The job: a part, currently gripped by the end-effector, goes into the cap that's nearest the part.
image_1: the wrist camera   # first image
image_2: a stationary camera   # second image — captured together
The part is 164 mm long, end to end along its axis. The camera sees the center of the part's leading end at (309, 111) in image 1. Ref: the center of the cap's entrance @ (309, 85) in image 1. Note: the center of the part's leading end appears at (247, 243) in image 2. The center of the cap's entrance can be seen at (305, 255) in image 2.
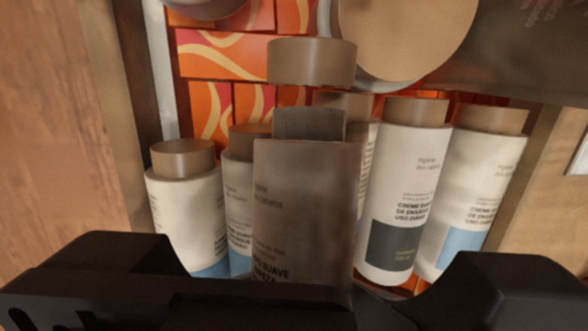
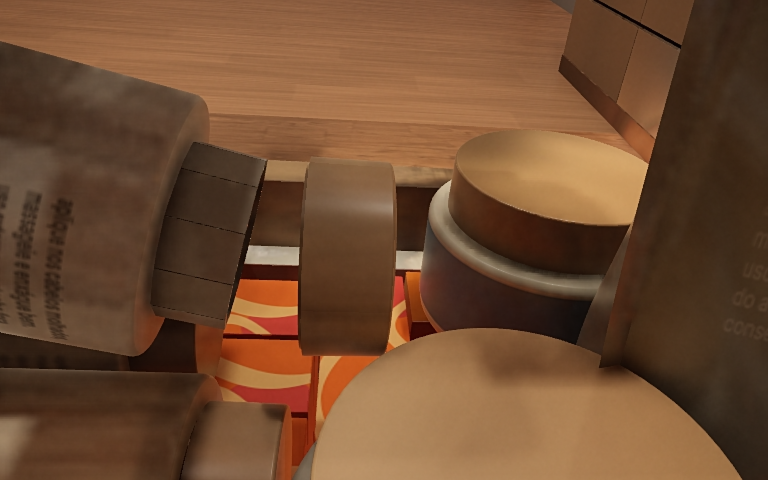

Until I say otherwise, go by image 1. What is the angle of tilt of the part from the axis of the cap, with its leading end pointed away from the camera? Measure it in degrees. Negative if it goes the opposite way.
12
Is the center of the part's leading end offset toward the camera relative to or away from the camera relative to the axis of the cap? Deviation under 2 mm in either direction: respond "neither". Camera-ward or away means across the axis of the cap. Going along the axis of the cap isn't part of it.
Toward
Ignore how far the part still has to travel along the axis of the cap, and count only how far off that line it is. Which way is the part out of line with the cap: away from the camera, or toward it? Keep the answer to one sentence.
It is out of line toward the camera.
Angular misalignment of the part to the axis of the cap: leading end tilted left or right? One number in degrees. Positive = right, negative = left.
-1
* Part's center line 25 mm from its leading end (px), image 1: (306, 157)
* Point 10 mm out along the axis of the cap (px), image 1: (308, 105)
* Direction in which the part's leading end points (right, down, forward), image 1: [0.04, -0.99, -0.12]
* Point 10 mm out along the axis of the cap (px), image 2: (261, 253)
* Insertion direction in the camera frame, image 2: [1.00, 0.04, 0.08]
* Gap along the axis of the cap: 13 mm
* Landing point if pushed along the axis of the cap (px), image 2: (305, 245)
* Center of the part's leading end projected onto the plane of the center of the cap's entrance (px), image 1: (310, 85)
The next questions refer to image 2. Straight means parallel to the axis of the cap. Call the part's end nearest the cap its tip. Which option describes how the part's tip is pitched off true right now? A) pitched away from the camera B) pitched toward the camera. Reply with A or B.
A
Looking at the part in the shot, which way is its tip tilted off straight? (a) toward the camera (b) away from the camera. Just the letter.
b
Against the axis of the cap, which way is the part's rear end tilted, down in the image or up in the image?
Up
